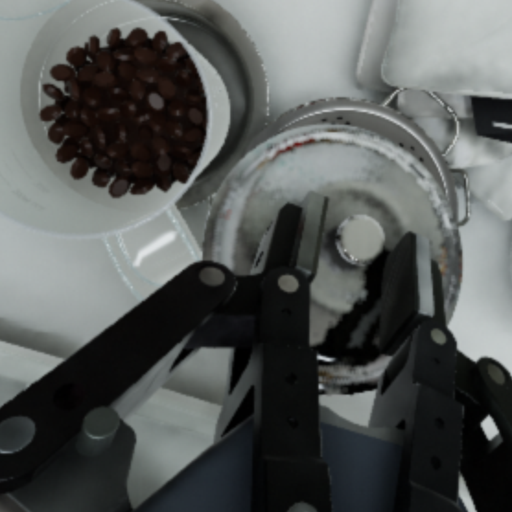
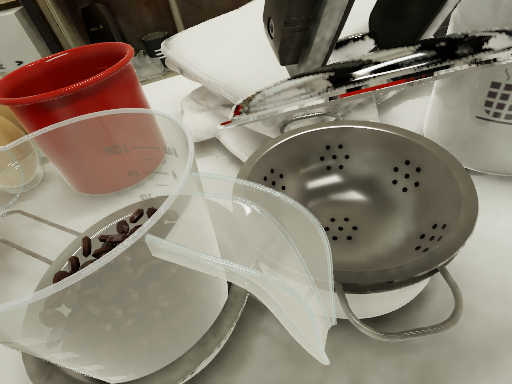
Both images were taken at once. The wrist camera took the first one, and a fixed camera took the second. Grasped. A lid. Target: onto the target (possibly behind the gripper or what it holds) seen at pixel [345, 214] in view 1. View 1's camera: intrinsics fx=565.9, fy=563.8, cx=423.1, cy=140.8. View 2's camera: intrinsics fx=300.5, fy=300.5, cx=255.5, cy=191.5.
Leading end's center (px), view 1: x=344, y=249
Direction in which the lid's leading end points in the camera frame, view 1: [-0.44, 0.35, 0.82]
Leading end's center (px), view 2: x=358, y=97
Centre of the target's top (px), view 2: x=343, y=180
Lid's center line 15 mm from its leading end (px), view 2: x=351, y=50
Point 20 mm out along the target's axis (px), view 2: x=345, y=142
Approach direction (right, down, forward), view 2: [0.16, 0.72, 0.68]
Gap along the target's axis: 41 mm
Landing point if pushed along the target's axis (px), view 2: x=351, y=185
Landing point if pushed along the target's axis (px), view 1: x=342, y=225
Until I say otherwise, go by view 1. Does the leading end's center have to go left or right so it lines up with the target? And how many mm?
Right, 1 mm
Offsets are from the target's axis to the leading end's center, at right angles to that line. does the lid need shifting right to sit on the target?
yes
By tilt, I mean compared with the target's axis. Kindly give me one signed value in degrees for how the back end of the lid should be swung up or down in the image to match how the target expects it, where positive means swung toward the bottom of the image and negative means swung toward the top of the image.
+24°
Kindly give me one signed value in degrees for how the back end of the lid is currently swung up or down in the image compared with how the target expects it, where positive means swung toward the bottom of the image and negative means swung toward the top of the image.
-24°
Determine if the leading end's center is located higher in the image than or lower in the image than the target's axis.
Lower
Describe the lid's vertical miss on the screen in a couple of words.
Too far down
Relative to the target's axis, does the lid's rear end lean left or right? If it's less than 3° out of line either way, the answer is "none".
Right
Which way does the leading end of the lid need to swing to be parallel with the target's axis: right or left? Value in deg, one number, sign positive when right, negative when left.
18
